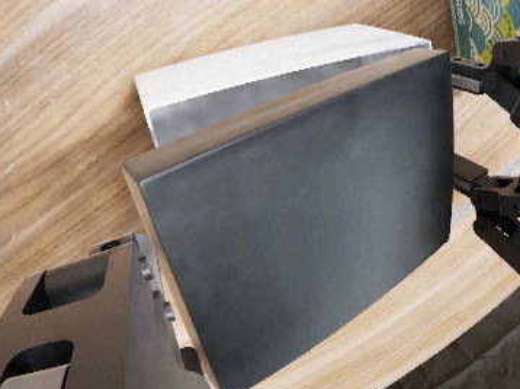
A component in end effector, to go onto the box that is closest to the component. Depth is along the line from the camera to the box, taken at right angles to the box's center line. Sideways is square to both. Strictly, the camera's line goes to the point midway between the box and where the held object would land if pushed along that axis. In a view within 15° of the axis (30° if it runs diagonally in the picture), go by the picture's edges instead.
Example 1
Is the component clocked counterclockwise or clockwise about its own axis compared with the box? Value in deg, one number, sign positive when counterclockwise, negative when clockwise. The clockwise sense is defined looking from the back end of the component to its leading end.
1
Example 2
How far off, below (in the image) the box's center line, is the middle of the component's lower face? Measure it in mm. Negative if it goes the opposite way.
11.8
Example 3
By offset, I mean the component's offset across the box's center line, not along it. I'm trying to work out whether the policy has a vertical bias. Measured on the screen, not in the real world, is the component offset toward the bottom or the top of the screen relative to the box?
Bottom
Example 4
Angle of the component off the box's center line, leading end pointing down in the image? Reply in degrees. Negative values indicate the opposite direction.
16
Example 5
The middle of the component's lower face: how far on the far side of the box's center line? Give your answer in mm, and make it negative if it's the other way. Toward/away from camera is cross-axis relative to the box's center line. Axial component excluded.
-3.7
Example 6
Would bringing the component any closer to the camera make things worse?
Yes
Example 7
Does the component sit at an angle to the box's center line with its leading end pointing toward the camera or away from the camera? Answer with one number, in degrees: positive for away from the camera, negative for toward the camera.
-5
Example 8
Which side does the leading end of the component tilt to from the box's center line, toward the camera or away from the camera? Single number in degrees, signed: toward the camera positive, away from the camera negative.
5
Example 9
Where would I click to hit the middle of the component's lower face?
(324, 206)
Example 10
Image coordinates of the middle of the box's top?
(318, 166)
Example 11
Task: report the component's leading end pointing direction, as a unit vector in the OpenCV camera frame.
[-0.39, -0.31, 0.87]
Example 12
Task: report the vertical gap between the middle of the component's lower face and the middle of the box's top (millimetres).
29.9
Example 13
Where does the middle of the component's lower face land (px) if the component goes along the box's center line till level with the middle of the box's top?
(299, 177)
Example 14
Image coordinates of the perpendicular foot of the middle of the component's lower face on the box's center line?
(346, 192)
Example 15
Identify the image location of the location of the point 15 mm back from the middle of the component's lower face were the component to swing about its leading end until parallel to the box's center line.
(339, 223)
